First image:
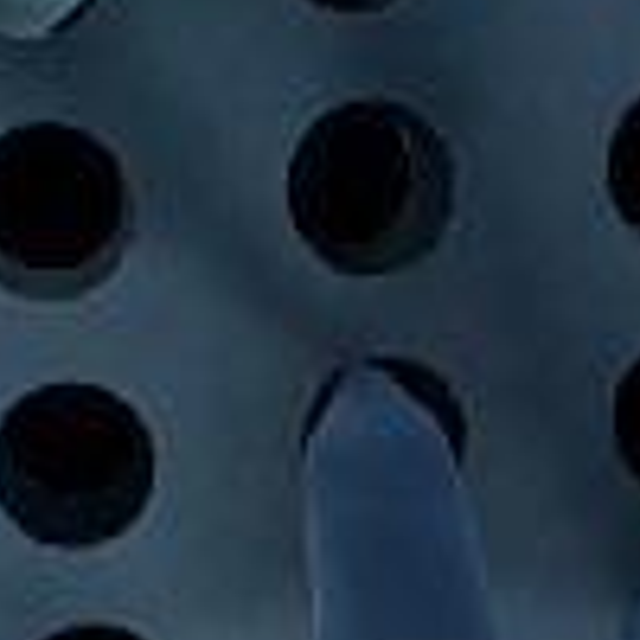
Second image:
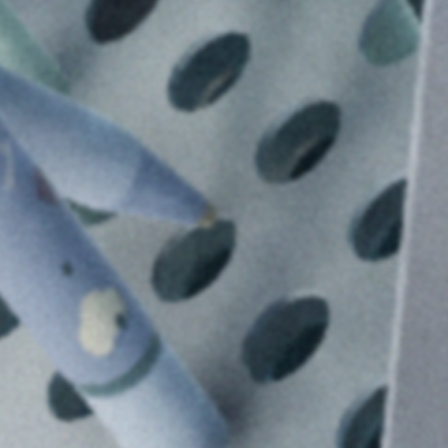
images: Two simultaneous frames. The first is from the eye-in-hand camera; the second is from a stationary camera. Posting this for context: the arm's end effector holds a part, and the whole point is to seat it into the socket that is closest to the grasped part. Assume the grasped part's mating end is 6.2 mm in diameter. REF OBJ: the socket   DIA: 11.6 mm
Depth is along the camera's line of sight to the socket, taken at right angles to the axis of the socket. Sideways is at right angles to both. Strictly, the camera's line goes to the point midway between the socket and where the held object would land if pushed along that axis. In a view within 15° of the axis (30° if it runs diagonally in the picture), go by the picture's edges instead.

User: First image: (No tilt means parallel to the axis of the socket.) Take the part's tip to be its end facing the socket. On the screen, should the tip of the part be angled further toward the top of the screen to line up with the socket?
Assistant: No
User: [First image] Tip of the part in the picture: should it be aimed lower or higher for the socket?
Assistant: lower
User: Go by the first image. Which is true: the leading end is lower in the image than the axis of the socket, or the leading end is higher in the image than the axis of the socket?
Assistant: Higher
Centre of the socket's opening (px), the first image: (385, 441)
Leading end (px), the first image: (362, 377)
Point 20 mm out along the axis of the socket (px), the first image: (416, 489)
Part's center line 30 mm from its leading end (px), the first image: (397, 568)
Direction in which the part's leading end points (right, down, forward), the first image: [-0.04, -0.56, 0.83]
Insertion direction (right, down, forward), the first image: [-0.06, -0.34, 0.94]
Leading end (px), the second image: (211, 217)
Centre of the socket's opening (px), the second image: (194, 258)
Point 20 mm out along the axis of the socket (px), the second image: (78, 154)
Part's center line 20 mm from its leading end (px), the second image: (67, 149)
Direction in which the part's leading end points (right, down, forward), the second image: [0.78, 0.37, 0.51]
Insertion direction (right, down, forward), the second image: [0.62, 0.57, 0.55]
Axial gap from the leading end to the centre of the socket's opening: 1 mm
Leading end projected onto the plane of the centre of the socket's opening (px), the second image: (216, 221)
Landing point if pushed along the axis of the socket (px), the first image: (361, 376)
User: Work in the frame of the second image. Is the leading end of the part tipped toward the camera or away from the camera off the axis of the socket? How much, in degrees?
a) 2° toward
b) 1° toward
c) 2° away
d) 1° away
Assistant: a
